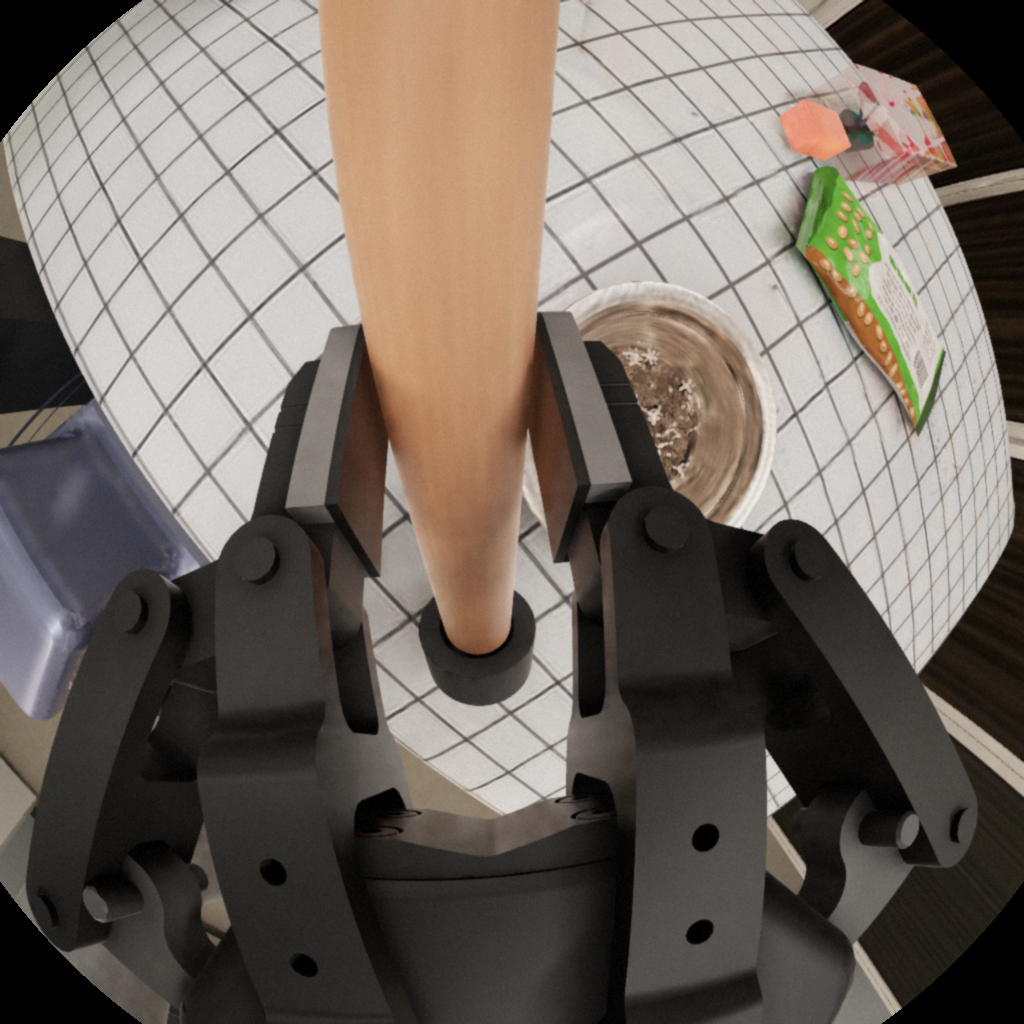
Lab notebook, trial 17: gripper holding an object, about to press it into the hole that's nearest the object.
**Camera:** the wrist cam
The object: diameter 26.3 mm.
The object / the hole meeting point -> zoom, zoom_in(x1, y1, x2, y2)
zoom_in(340, 420, 620, 700)
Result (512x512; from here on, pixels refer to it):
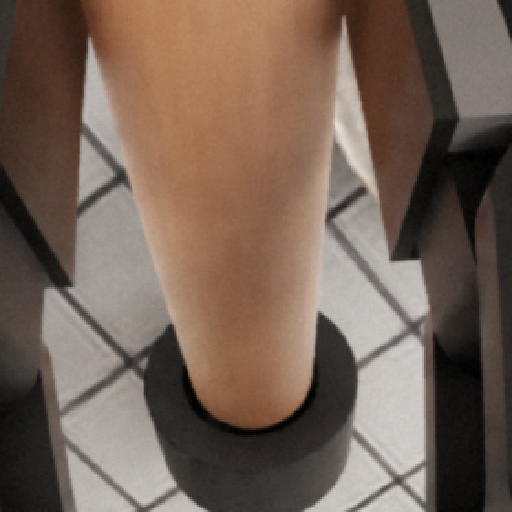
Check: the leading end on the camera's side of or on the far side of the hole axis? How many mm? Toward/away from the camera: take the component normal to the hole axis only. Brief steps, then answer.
Leading end at [252, 374], hole at [250, 375]
Gap along the axis ≈ 3.9 mm
Pushed straight in, it lands at [252, 383]
Its miss has a component of 8.2 px towards the camera
Scale that way ≈ 3.77 px/mm
Offset = 8.2 / 3.77 = 2.2 mm
So: 2.2 mm to the camera's side
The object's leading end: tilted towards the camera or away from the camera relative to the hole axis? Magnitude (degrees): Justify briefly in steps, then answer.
If it were straight, the object would be seen about 31° from end-on
It's seen about 20° from end-on
Its tail end leans 31 - 20 = 11° towards the camera, so its leading end points away from the camera
So: 11° away
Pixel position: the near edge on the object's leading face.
[257, 430]
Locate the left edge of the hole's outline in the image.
[181, 380]
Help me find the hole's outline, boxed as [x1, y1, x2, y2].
[182, 319, 318, 435]
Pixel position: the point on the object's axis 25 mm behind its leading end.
[247, 331]
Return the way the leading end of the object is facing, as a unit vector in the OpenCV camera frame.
[-0.03, 0.56, 0.83]
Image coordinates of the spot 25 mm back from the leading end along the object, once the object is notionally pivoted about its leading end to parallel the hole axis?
[246, 308]
